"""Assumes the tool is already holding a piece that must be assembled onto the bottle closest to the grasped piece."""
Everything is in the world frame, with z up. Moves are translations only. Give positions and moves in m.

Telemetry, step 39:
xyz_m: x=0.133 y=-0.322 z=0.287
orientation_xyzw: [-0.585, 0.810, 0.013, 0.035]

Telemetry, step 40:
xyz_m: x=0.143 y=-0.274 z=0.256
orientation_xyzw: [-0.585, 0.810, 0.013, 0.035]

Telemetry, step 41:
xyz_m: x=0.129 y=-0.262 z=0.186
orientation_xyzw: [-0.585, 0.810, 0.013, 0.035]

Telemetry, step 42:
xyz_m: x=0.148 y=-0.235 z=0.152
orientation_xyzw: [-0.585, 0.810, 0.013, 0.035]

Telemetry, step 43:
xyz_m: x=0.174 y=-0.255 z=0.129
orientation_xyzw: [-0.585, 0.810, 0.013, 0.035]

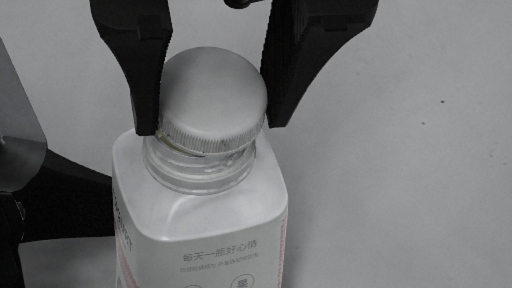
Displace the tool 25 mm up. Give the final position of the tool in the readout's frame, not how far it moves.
x=0.174 y=-0.255 z=0.154

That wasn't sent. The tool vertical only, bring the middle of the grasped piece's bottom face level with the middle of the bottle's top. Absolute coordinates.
x=0.174 y=-0.255 z=0.123
